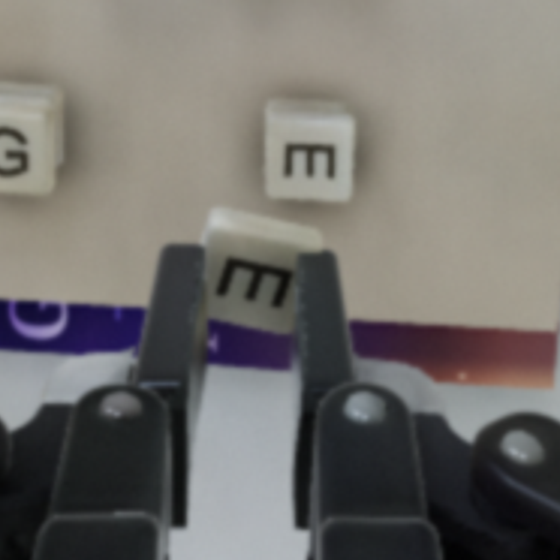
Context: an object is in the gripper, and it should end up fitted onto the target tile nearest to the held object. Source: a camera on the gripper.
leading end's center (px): [252, 262]
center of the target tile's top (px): [309, 161]
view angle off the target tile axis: 25°
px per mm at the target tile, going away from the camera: 4.2
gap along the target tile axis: 54 mm
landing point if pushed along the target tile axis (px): [277, 132]
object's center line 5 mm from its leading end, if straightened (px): [249, 278]
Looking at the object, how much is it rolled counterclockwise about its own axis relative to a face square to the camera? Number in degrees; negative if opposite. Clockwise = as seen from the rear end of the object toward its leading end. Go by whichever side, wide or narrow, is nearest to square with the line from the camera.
-14
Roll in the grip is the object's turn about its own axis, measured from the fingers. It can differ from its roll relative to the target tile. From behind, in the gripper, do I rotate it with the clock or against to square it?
against
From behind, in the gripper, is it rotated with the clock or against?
with
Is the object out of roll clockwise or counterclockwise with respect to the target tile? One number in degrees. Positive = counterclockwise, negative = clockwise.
-15
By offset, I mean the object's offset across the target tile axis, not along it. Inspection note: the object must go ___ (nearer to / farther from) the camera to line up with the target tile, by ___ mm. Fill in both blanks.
Farther from, 6 mm
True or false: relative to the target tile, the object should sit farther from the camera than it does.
True
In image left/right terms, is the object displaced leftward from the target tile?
Yes
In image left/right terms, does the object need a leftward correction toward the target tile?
No
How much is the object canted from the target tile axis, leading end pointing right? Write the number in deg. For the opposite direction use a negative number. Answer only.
-5
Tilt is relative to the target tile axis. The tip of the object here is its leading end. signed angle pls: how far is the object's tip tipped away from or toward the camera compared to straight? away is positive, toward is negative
-9°
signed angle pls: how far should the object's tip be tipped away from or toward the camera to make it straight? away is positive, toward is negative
+9°
